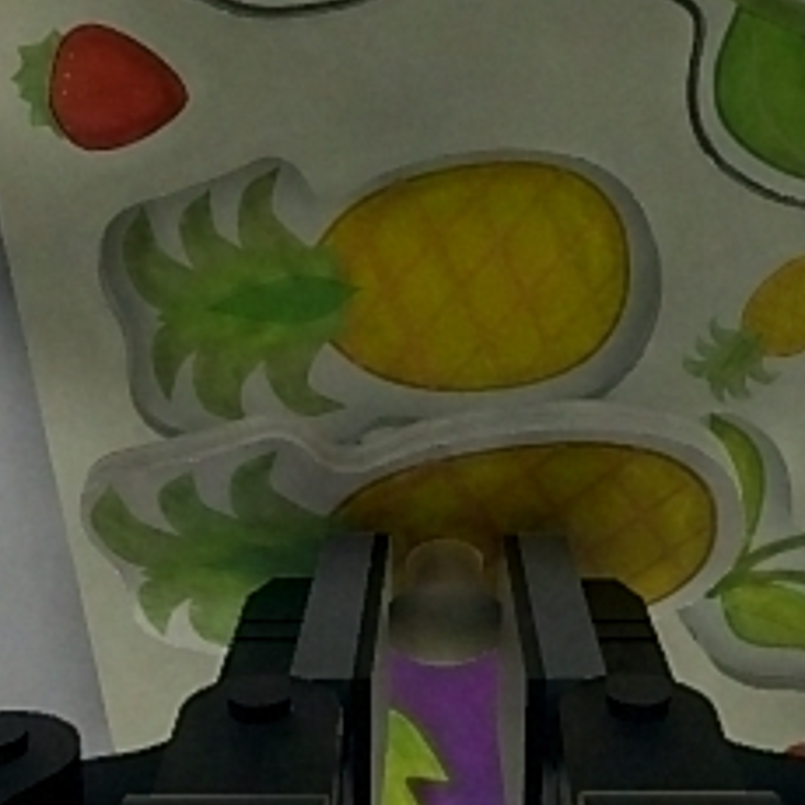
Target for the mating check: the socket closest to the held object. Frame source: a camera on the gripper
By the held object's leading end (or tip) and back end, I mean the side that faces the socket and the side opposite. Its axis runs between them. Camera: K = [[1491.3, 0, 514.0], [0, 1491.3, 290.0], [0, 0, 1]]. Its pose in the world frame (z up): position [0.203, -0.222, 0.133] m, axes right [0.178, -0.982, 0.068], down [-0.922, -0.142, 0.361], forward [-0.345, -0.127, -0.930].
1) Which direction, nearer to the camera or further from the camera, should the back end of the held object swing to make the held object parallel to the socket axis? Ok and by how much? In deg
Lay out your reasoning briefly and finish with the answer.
If it were straight, the held object would be seen about 30° from end-on
It's seen about 53° from end-on
Its back end leans 53 - 30 = 23° further from the camera, so its leading end points nearer to the camera
Final answer: nearer, 23 deg

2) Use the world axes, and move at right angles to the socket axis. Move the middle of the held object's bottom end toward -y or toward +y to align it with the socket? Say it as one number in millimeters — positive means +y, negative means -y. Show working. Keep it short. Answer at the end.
Move to the right ≈ -4.1 mm, along [0.15, -0.99, 0.00]
Move further from the camera ≈ -9.8 mm, along [-0.99, -0.15, 0.00]
y: -4.1 × -0.99 + -9.8 × -0.15 = 5.5 mm
Final answer: 5.5

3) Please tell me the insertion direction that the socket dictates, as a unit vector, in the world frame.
[0.00, 0.00, -1.00]

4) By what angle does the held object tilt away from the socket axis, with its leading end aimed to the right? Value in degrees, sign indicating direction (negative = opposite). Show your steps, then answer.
Leading end at [422, 518]
10 mm back along its center line: [421, 598]
If it were straight, that would be at [423, 569]
The difference has a component of 1.9 px to the left
At about 9.96 px/mm, that's 1.9 / 9.96 = 0.2 mm
Its back end leans asin(0.2 / 10) = 1° that way, so its leading end points to the right
Final answer: 1

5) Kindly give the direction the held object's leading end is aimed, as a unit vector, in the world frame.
[0.39, 0.04, -0.92]

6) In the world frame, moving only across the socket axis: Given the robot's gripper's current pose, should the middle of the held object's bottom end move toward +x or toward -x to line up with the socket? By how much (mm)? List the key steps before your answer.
Move to the right ≈ -4.1 mm, along [0.15, -0.99, 0.00]
Move further from the camera ≈ -9.8 mm, along [-0.99, -0.15, 0.00]
x: -4.1 × 0.15 + -9.8 × -0.99 = 9.1 mm
Final answer: +x, 9.1 mm

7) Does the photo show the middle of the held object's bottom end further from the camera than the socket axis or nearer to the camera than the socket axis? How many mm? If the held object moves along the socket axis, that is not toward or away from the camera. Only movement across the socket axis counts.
further, 9.8 mm

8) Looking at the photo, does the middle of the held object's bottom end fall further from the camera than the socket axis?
yes

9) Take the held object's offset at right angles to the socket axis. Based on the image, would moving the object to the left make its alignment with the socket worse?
No

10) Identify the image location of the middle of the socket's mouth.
[387, 307]

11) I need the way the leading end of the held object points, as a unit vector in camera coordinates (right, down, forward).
[-0.03, -0.70, 0.71]

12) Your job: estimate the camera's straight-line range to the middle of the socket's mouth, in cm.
18.9 cm

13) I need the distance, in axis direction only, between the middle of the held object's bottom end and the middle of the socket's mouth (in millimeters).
35.9 mm

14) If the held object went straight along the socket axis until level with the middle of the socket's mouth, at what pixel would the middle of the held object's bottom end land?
[419, 377]

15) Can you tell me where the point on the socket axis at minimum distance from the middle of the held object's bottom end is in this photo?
[383, 436]
